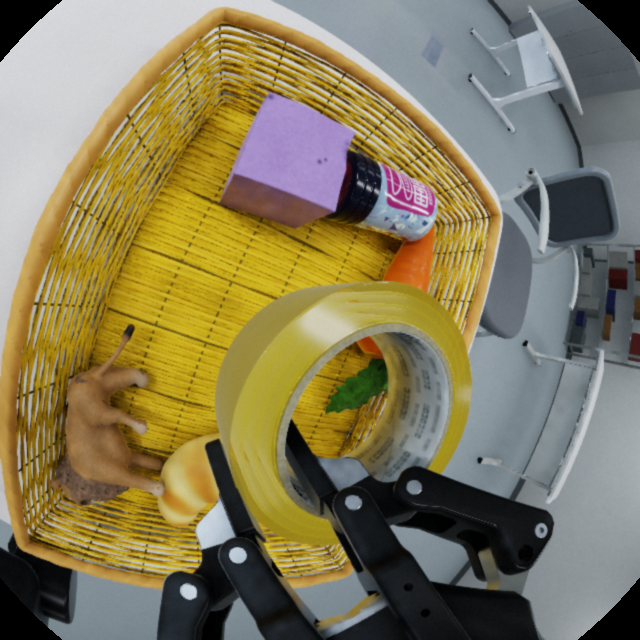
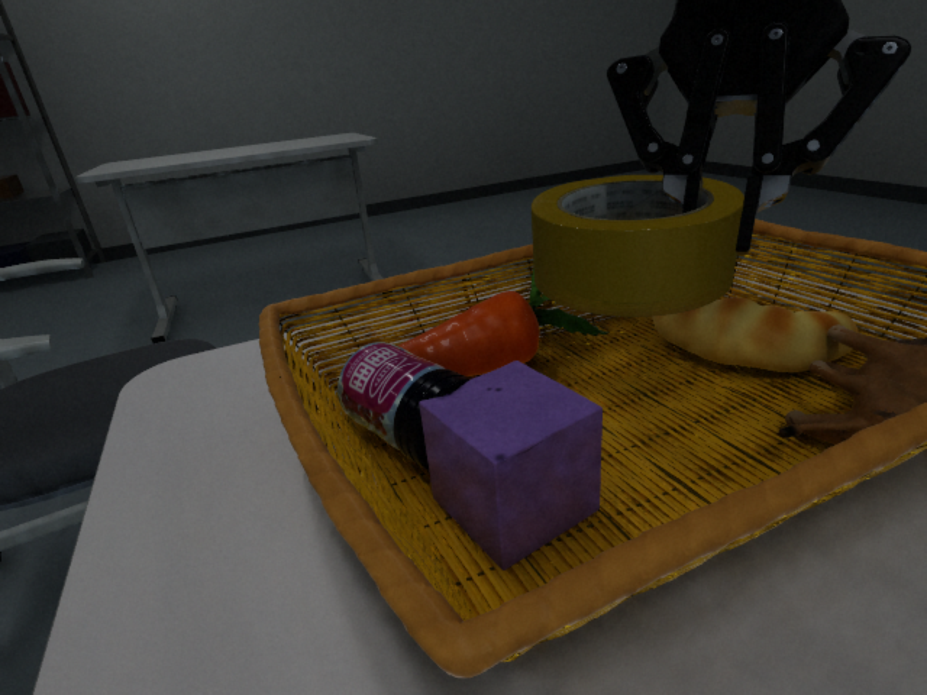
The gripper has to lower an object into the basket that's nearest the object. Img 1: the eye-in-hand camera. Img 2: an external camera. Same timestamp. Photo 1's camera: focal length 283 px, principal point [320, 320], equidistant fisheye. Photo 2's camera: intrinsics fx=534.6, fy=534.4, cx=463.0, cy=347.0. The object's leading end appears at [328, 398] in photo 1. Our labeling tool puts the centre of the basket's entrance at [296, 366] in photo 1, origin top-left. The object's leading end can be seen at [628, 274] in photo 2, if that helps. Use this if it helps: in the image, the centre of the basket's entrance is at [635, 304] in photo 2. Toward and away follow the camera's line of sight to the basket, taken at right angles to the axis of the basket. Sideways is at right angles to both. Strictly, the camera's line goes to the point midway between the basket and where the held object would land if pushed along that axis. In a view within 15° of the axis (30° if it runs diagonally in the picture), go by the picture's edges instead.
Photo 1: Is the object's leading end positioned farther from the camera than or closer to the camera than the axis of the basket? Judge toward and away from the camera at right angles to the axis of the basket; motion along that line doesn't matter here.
farther
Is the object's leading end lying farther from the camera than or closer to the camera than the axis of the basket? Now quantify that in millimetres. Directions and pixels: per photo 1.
farther, 18.9 mm
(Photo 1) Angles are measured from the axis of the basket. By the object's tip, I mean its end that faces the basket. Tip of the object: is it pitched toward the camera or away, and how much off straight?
Away, 3°
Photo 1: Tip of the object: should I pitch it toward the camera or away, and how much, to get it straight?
Toward, 3°
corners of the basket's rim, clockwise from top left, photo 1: [241, 1], [499, 211], [347, 578], [25, 547]
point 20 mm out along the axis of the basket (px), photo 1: [314, 378]
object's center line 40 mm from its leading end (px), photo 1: [375, 428]
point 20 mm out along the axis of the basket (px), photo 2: [637, 270]
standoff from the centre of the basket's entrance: 11.3 mm
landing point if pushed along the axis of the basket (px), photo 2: [627, 292]
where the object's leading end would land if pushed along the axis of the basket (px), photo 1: [317, 390]
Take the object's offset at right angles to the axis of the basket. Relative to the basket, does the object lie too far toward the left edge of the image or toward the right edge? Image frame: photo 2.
It lies too far toward the left edge.
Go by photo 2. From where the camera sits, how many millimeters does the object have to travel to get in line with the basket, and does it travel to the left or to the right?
4.7 mm, to the right
